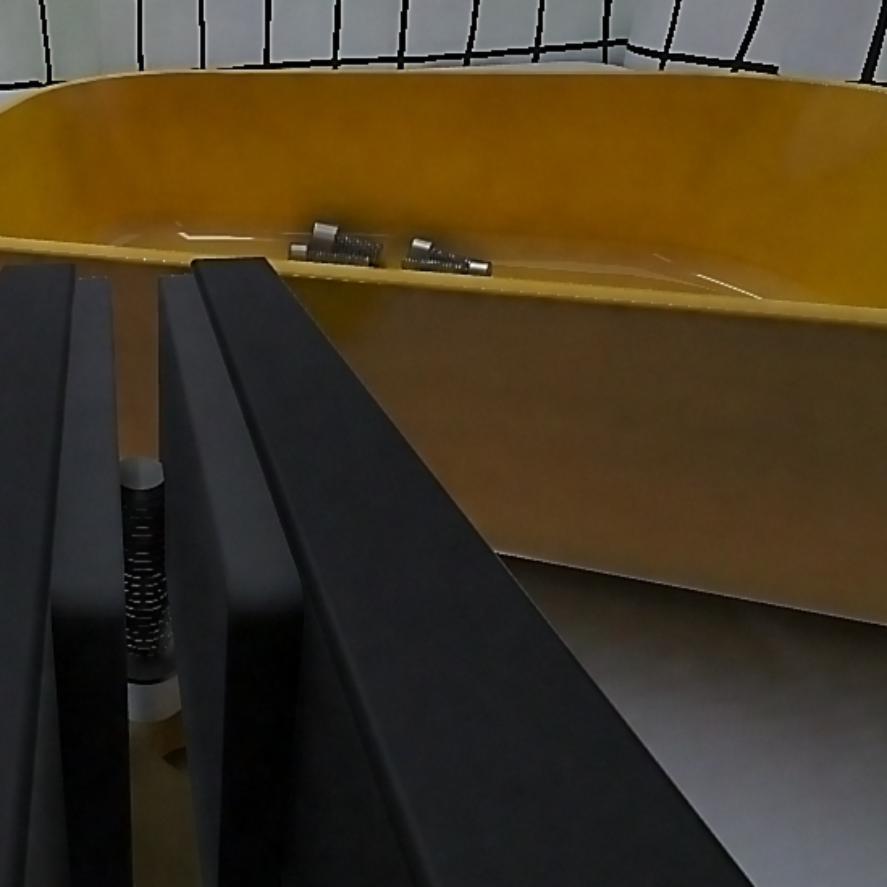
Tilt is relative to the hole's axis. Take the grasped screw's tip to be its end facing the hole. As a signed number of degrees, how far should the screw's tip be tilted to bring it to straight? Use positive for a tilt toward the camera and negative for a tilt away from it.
-4°

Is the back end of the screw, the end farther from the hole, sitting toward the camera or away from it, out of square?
Away from it

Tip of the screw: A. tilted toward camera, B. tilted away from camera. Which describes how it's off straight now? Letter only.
A

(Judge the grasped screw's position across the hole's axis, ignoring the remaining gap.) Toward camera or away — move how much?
2.4 mm away from the camera.

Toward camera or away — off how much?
2.4 mm toward the camera.

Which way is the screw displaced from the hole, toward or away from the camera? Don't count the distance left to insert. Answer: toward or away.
toward

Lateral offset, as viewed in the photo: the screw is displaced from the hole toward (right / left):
Left

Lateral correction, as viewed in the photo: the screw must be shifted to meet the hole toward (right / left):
Right

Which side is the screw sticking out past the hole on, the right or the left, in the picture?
left
